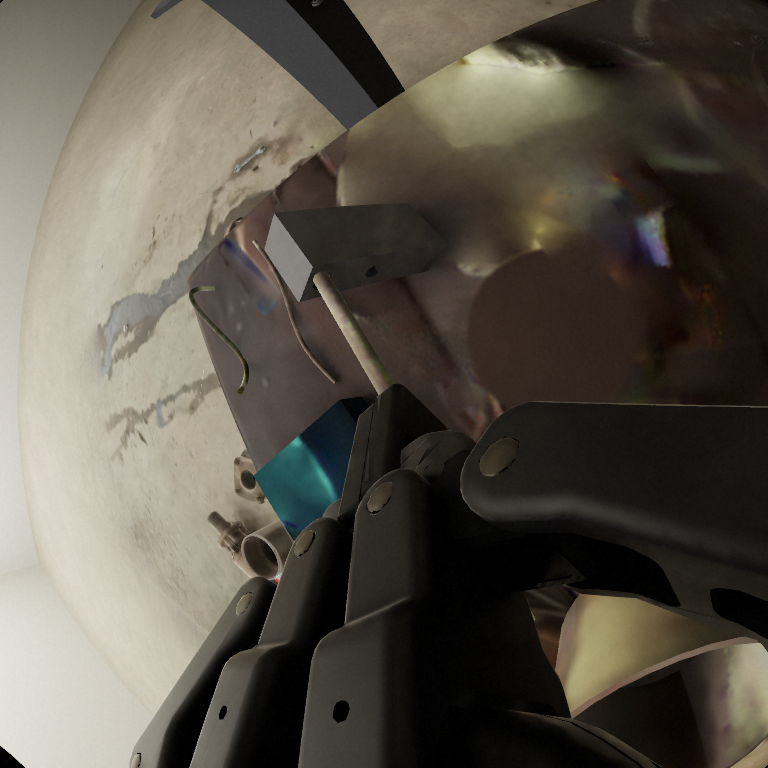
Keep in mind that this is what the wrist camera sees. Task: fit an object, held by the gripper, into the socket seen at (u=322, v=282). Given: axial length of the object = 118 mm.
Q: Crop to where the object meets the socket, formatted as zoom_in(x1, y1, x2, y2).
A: zoom_in(250, 210, 380, 340)
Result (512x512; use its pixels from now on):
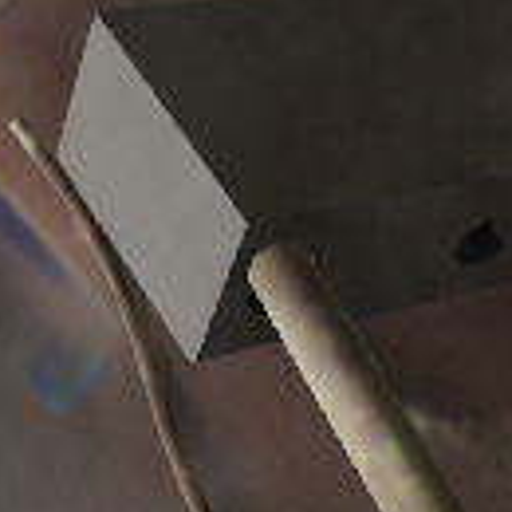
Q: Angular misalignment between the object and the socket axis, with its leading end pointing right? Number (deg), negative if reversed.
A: 4
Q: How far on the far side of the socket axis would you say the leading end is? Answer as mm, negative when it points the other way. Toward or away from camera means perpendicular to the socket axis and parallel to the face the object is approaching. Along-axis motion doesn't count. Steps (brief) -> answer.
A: Leading end at (277, 265), socket at (284, 285)
Gap along the axis ≈ 3.2 mm
Pushed straight in, it lands at (259, 239)
Its miss has a component of 52.1 px toward the camera
Scale that way ≈ 5.84 px/mm
Offset = 52.1 / 5.84 = 8.9 mm
=> -8.9
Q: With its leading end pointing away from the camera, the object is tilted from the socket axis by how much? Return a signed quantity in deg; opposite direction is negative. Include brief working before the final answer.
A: If it were straight, the object would be seen about 59° from end-on
It's seen about 49° from end-on
Its tail end leans 59 - 49 = 10° toward the camera, so its leading end points away from the camera
=> 10
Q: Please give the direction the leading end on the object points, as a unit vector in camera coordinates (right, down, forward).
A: [-0.47, -0.80, 0.38]
